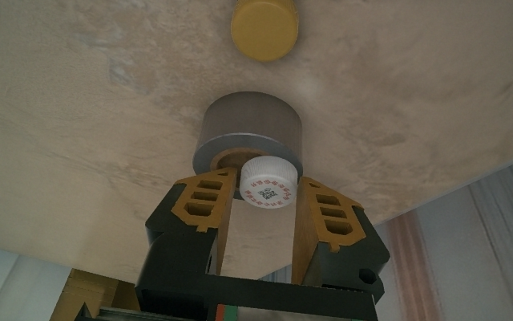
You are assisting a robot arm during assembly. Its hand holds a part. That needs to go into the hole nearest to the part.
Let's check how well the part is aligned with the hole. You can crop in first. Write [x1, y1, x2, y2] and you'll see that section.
[220, 90, 380, 250]
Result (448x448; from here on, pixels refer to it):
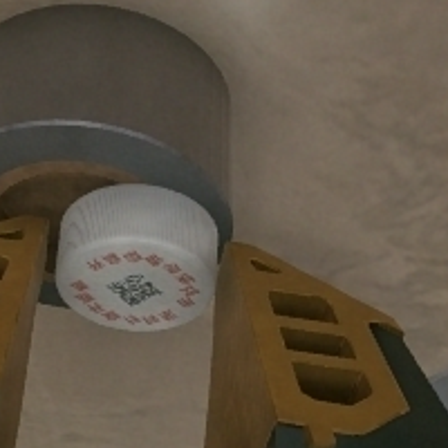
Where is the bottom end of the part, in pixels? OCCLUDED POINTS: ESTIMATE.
(138, 235)
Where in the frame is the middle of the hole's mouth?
(77, 229)
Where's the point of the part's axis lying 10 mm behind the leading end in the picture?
(135, 277)
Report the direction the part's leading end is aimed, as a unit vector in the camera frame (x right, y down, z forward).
[0.09, -0.76, 0.65]
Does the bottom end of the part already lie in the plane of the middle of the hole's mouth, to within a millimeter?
yes
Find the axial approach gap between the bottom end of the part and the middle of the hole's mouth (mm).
0.5
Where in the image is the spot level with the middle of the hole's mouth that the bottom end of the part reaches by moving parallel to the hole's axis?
(139, 233)
